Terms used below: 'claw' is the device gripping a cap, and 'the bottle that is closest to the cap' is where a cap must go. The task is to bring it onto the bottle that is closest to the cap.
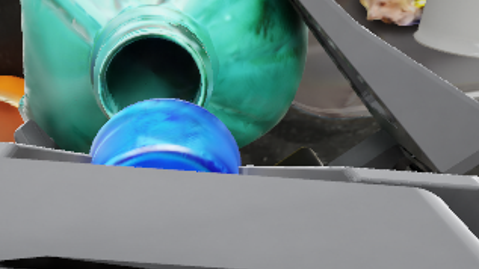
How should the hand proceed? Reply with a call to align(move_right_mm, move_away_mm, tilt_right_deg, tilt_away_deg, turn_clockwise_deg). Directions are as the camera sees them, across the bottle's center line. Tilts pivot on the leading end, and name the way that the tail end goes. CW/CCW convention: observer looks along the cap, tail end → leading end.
align(-2.6, -14.5, 1, -11, 0)
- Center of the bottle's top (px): (153,87)
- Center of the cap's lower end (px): (164,164)
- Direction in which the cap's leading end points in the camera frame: [0.01, -0.52, 0.86]
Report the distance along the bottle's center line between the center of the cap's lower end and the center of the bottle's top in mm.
Unclear when looking along the axis: roughly 4 to 22 mm. A side view would settle it.
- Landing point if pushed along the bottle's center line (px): (164,142)
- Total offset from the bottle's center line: 14.7 mm
